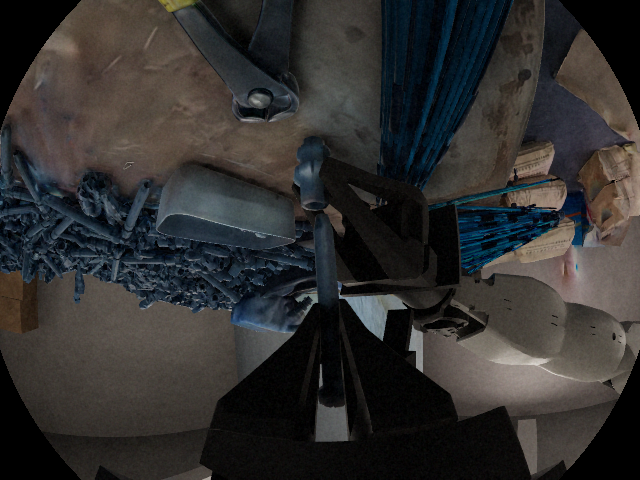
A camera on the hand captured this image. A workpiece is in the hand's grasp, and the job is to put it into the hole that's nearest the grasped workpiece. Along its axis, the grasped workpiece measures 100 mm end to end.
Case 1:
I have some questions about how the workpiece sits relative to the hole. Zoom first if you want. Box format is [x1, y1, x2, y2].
[280, 190, 390, 300]
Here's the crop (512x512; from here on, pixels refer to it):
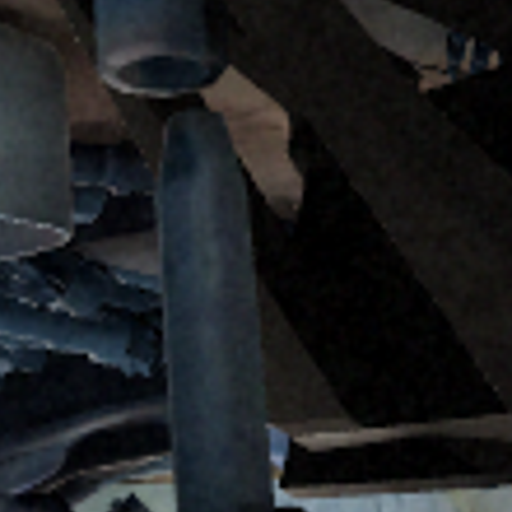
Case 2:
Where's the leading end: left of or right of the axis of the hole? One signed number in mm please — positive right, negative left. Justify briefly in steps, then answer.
Leading end at (194, 119), hole at (163, 73)
Gap along the axis ≈ 5.0 mm
Pushed straight in, it lands at (192, 79)
Its miss has a component of 29.2 px right
Scale that way ≈ 8.62 px/mm
Offset = 29.2 / 8.62 = 3.4 mm
Final answer: +3.4
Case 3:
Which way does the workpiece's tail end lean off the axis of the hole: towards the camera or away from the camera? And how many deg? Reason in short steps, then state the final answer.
If it were straight, the workpiece would be seen about 71° from end-on
It's seen about 70° from end-on
Its tail end leans 71 - 70 = 1° towards the camera, so its leading end points away from the camera
Final answer: 1° towards
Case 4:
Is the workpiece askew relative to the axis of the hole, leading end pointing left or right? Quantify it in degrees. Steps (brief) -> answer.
Leading end at (194, 119)
30 mm back along its center line: (215, 378)
If it were straight, that would be at (207, 379)
The difference has a component of 7.8 px right
At about 9.16 px/mm, that's 7.8 / 9.16 = 0.9 mm
Its tail end leans asin(0.9 / 30) = 2° that way, so its leading end points left
Final answer: 2° left
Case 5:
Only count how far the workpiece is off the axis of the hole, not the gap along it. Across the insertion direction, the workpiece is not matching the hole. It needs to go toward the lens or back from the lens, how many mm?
Toward the lens, 2.5 mm.
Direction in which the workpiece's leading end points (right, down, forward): [-0.07, -0.97, 0.25]
